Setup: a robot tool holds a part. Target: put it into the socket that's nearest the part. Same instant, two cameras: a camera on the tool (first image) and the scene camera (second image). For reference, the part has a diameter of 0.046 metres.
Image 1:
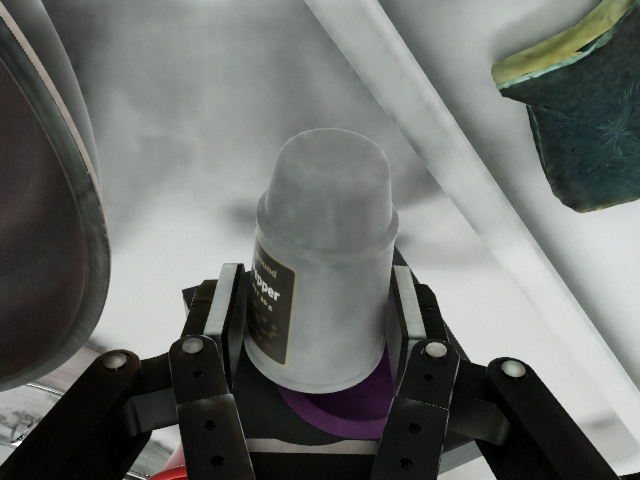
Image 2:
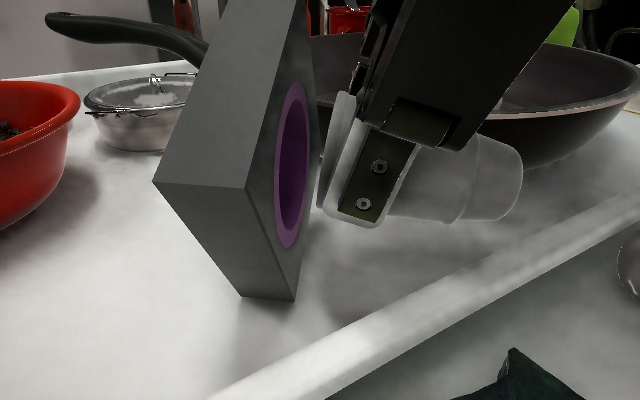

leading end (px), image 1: x=314, y=334
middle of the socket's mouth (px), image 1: x=356, y=354
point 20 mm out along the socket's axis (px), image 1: x=364, y=322
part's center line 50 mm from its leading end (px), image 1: x=327, y=214
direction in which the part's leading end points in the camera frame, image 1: [-0.08, 0.76, 0.65]
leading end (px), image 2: x=328, y=150
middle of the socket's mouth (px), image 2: x=295, y=166
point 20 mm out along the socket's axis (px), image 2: x=350, y=169
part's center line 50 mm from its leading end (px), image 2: x=455, y=175
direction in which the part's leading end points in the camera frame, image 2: [-0.98, -0.20, 0.05]
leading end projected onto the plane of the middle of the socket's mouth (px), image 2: x=303, y=148
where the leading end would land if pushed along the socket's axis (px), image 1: x=312, y=350
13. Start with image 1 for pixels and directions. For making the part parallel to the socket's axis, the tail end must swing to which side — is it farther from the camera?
no
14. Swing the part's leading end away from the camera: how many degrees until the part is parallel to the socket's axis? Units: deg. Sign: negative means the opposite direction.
8
